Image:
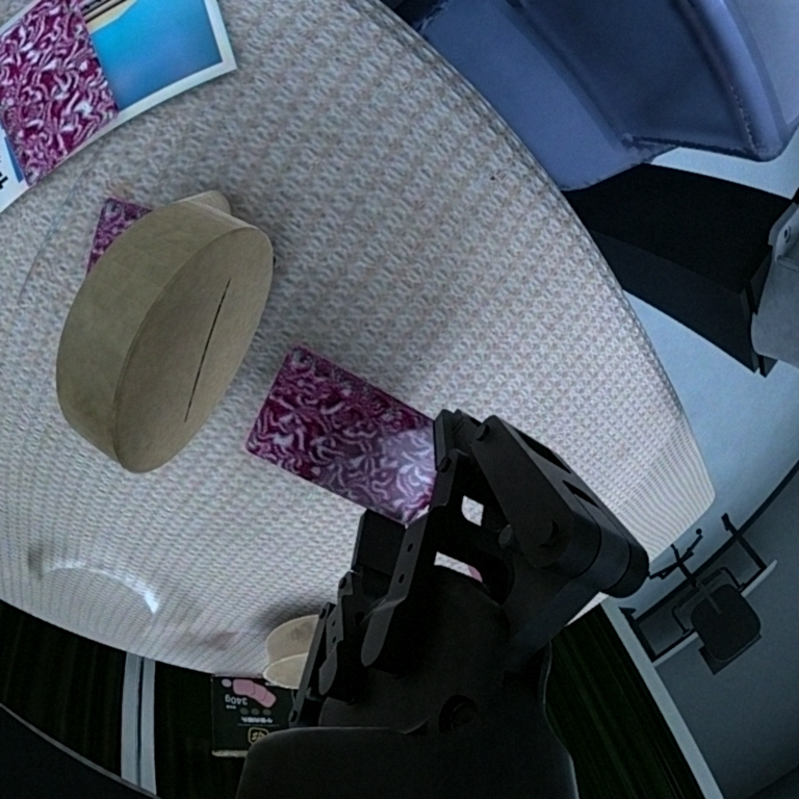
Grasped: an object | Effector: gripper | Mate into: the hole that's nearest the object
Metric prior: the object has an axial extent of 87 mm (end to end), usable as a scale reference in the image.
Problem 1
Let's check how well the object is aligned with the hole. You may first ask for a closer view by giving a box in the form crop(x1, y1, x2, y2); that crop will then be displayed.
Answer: crop(30, 200, 460, 630)
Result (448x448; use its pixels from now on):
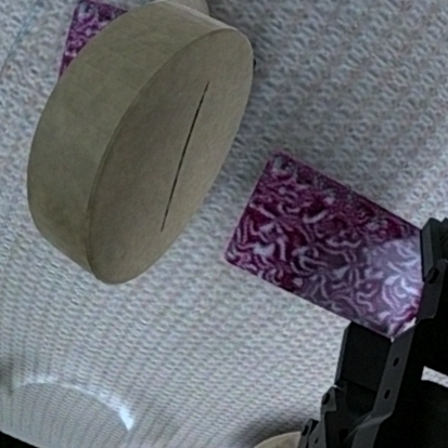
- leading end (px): (245, 207)
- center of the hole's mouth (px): (181, 162)
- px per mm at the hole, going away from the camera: 1.1
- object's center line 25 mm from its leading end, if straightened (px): (300, 237)
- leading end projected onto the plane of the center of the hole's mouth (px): (203, 184)
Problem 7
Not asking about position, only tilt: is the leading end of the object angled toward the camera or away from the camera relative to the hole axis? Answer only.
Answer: toward
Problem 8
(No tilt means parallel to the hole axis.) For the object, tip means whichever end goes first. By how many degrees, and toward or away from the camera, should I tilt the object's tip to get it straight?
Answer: 6 degrees, away from the camera.
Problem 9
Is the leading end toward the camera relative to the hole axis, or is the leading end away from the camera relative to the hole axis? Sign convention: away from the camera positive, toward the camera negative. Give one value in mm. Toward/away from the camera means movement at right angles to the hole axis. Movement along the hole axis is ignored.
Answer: 34
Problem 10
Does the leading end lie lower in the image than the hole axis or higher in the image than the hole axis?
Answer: lower
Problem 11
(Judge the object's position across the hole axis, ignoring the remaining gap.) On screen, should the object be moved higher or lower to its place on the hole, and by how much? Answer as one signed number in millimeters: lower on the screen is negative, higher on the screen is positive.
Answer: +3 mm
